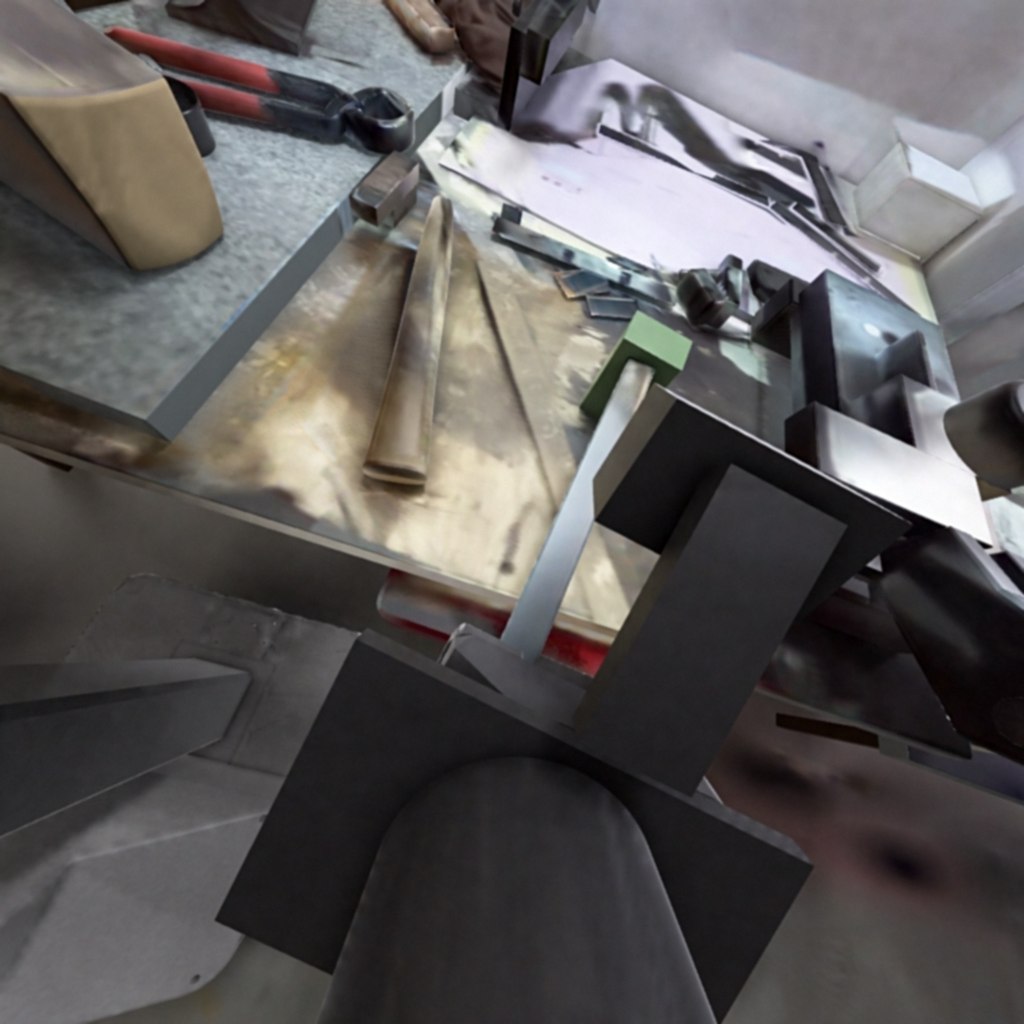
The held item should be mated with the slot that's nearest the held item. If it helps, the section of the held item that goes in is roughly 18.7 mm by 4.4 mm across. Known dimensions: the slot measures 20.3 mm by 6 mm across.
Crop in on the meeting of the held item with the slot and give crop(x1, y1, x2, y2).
crop(570, 340, 680, 450)
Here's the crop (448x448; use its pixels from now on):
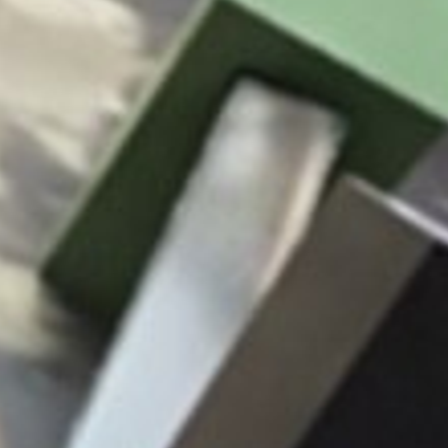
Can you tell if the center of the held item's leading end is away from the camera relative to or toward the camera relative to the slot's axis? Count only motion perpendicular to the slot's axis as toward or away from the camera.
toward
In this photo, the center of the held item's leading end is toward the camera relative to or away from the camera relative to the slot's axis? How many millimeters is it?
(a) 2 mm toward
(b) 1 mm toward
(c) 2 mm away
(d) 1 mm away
a
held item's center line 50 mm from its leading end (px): (185, 346)
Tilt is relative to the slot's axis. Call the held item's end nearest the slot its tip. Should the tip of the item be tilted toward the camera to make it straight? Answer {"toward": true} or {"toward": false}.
{"toward": false}
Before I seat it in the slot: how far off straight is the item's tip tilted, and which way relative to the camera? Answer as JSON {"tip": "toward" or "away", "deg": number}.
{"tip": "toward", "deg": 5}
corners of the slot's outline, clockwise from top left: (241, 62), (353, 125), (331, 151), (222, 90)
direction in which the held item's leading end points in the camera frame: [0.42, -0.84, 0.34]
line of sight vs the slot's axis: 39°
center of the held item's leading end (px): (289, 106)
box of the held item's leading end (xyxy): [231, 73, 348, 138]
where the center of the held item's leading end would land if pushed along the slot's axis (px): (292, 99)
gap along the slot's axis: 2 mm
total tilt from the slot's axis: 5°
